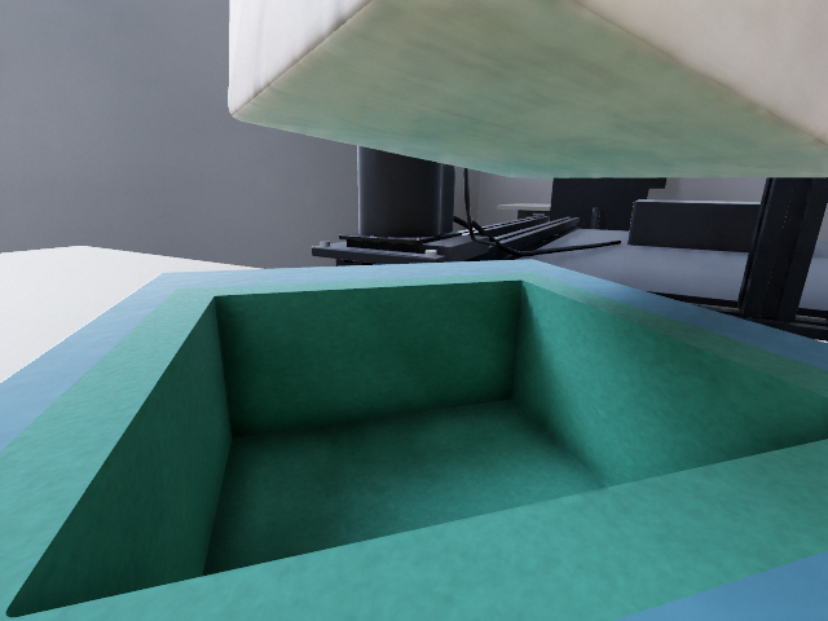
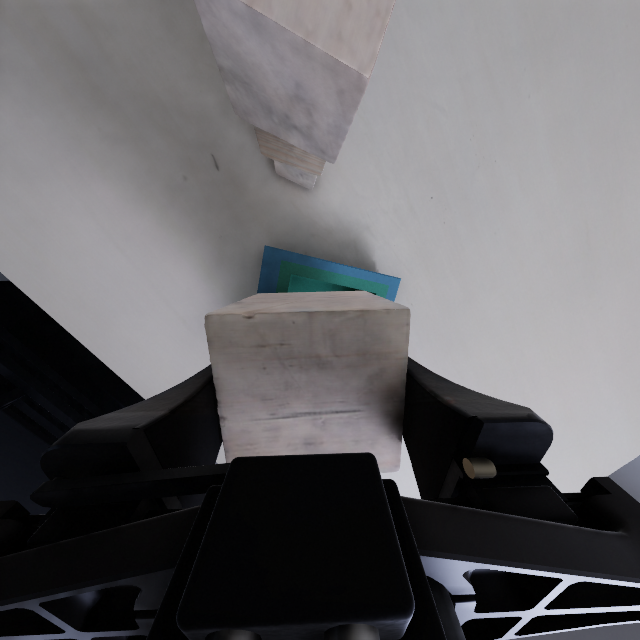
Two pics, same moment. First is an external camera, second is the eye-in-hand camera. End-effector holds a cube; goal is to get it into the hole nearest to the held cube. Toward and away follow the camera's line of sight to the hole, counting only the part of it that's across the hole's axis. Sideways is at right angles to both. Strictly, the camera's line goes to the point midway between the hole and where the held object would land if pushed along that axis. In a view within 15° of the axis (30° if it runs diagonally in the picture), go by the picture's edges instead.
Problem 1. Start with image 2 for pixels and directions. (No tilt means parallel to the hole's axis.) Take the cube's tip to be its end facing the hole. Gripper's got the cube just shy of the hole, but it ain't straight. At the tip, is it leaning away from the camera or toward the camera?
Away

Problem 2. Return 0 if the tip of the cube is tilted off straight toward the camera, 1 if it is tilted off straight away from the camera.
1

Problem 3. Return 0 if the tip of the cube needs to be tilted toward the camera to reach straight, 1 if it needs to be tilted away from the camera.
0

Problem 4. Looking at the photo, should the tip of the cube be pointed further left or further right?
It should be pointed further left.

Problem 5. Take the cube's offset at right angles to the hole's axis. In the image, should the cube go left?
No

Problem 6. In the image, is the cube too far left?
Yes

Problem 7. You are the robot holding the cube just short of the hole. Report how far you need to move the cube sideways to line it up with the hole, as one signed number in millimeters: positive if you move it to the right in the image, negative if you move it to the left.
+15.3 mm

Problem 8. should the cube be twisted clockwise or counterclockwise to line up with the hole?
clockwise

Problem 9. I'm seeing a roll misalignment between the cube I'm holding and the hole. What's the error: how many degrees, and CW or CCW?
14° CCW

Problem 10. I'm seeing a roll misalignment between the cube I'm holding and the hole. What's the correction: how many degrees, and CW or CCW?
14° CW
